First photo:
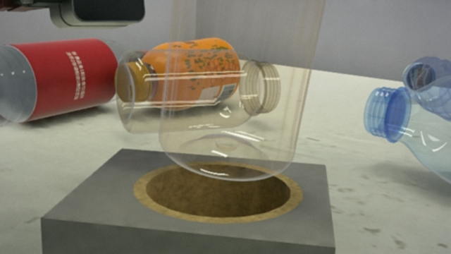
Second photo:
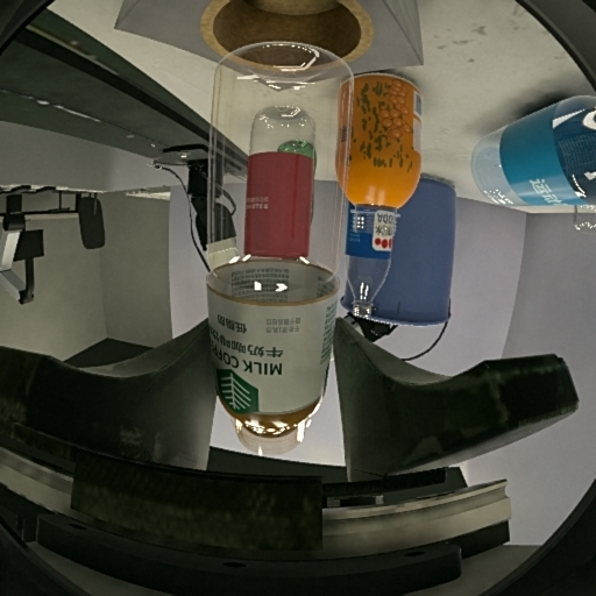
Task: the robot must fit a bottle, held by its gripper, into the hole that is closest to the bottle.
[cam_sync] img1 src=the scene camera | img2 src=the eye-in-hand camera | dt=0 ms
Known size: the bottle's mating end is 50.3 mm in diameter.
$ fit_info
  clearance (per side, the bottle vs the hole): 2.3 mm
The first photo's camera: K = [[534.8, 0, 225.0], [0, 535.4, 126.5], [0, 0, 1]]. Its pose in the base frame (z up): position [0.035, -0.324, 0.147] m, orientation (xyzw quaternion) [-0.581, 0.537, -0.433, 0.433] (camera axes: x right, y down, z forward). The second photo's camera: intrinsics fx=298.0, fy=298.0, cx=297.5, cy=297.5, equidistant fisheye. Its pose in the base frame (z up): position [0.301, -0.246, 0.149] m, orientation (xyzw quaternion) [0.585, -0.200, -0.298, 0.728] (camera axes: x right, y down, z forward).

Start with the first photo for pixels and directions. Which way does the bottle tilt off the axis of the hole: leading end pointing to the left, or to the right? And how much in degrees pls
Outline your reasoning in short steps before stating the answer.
Leading end at [224, 156]
50 mm back along its center line: [245, 23]
If it were straight, that would be at [230, 20]
The difference has a component of 15.1 px to the right
At about 2.9 px/mm, that's 15.1 / 2.9 = 5.2 mm
Its back end leans asin(5.2 / 50) = 6° that way, so its leading end points to the left
Answer: 6° left
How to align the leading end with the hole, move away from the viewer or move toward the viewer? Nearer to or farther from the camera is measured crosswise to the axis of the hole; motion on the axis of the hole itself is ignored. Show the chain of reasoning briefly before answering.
The first photo: leading end at [224, 156], hole at [218, 187]
The second photo: leading end at [285, 63], hole at [286, 34]
Let g be the gap along the axis, d the offset away from the first photo's camera, and s the offset to the right in the first photo
s ≈ 1.9 mm
In the first photo it looks 11.5 mm out along the axis: 0.93 g + 0.36 d = 11.5
In the second photo it looks 11.7 mm out along the axis: 0.8 g - 0.45 d + 0.39 s = 11.7
Solving: g = 12.9 mm, d = -1.4 mm
Answer: away
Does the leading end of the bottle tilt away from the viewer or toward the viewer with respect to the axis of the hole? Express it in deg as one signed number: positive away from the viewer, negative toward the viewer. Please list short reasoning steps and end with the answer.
If it were straight, the bottle would be seen about 72° from end-on
It's seen about 66° from end-on
Its back end leans 72 - 66 = 6° toward the viewer, so its leading end points away from the viewer
Answer: 6
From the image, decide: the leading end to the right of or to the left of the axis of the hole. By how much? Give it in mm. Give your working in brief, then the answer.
Leading end at [224, 156], hole at [218, 187]
Gap along the axis ≈ 12.9 mm
Pushed straight in, it lands at [223, 189]
Its miss has a component of 4.9 px to the right
Scale that way ≈ 2.63 px/mm
Offset = 4.9 / 2.63 = 1.9 mm
Answer: 1.9 mm right
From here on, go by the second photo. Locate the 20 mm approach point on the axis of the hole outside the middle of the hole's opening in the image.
[282, 75]
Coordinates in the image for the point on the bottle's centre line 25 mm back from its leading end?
[280, 123]
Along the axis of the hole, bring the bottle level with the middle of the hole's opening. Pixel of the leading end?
[287, 37]
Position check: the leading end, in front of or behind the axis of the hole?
behind
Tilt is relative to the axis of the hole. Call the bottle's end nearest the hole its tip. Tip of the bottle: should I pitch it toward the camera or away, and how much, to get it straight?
Away, 9°
